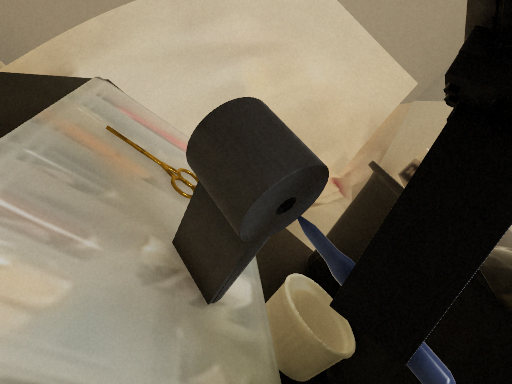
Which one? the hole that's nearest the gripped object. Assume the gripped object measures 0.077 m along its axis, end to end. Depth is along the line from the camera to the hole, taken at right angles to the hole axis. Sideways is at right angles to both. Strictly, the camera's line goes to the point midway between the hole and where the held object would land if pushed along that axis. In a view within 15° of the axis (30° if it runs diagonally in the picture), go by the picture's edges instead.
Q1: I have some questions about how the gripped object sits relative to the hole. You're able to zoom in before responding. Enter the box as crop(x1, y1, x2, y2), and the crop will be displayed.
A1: crop(240, 160, 370, 290)
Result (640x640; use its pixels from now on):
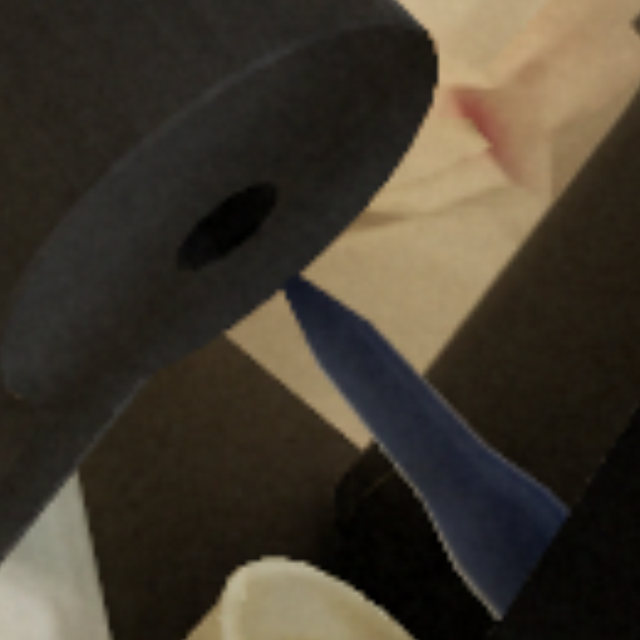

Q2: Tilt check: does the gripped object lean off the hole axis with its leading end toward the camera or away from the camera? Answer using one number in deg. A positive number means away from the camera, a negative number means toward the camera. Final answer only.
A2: -2

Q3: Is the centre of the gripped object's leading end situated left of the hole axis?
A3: no
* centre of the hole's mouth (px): (227, 227)
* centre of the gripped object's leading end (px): (290, 281)
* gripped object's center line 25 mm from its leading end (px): (484, 508)
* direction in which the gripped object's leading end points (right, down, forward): [-0.58, -0.71, 0.41]
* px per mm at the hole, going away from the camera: 3.9
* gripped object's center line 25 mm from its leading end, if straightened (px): (482, 509)
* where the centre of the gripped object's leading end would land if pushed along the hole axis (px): (235, 215)
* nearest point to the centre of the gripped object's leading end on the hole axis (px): (281, 292)
